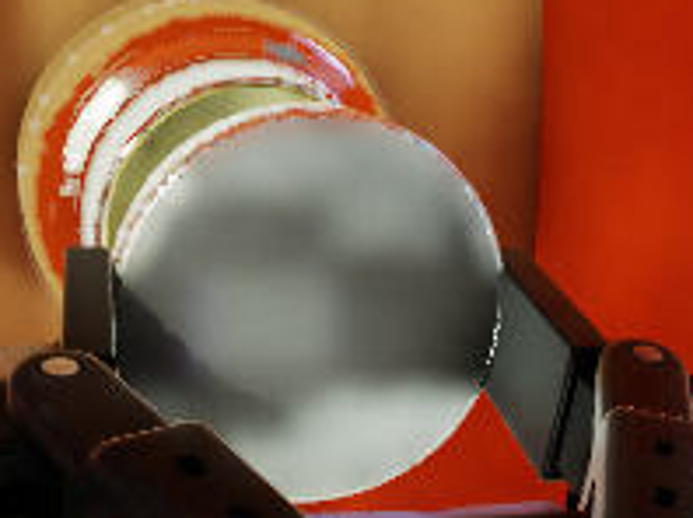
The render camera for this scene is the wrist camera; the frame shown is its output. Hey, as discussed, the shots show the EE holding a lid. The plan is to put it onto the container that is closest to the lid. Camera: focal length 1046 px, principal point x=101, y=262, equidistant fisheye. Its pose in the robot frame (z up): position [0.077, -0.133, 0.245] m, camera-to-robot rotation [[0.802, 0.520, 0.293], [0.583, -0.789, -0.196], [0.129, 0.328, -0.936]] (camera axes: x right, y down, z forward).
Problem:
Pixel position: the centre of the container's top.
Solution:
x=249, y=230
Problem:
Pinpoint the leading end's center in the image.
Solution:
x=300, y=295
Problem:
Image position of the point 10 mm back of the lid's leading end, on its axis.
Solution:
x=311, y=310
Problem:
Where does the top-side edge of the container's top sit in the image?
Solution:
x=255, y=74
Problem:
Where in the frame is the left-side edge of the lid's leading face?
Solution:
x=107, y=299
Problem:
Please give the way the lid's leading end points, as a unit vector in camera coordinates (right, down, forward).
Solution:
[0.00, -0.19, 0.98]
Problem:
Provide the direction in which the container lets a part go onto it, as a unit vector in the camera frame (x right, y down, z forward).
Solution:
[-0.13, -0.33, 0.94]
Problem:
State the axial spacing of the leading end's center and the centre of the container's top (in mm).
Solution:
28.1 mm
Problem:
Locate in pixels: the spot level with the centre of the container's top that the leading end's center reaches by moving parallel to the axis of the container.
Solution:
x=255, y=242
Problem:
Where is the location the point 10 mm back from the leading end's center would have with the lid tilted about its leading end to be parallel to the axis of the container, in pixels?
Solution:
x=319, y=318
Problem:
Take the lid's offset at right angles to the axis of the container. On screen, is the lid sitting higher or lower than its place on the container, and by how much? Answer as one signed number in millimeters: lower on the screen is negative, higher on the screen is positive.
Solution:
-2.5 mm
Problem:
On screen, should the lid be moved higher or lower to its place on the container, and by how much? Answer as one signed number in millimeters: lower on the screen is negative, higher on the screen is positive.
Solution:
+2.5 mm
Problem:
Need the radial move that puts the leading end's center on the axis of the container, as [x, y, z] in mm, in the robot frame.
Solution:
[-2.4, 1.3, 0.0]
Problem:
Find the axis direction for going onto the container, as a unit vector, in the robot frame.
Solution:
[0.00, 0.00, -1.00]
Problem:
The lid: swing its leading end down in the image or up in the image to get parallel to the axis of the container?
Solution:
Up
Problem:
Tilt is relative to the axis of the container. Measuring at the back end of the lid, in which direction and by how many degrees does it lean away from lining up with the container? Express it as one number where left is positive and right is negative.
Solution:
+8°
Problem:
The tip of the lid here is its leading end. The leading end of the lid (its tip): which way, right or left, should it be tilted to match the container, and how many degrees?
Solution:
Left, 8°
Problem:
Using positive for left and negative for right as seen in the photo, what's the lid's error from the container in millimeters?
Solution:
-1.2 mm
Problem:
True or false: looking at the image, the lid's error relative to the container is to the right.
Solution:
True
